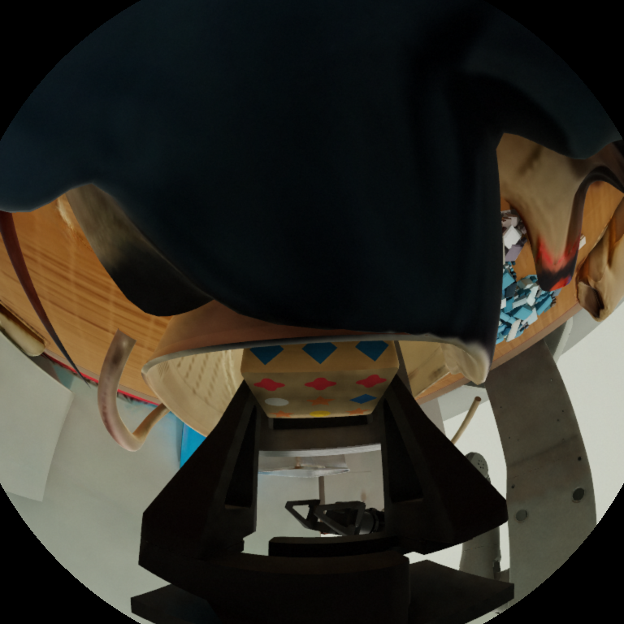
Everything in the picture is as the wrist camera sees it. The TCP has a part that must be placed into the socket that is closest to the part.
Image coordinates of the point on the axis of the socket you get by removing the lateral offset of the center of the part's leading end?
(318, 377)
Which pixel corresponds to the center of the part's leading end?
(318, 372)
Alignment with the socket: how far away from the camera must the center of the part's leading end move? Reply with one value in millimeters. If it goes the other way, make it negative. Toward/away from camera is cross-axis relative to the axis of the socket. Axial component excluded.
-3.1
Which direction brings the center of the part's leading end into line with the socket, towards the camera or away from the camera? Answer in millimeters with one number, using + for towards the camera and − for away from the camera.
3.1
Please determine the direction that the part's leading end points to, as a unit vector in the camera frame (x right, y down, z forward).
[0.02, 0.65, 0.76]
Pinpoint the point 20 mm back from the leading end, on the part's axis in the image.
(318, 354)
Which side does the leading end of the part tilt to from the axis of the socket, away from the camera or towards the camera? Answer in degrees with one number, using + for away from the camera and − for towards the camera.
0
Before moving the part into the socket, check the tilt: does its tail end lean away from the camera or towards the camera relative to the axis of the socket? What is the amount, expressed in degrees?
0°
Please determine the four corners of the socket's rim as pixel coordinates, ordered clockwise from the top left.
(272, 342), (359, 338), (373, 423), (268, 429)
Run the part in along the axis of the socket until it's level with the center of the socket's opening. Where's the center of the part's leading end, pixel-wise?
(318, 376)
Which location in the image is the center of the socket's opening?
(318, 380)
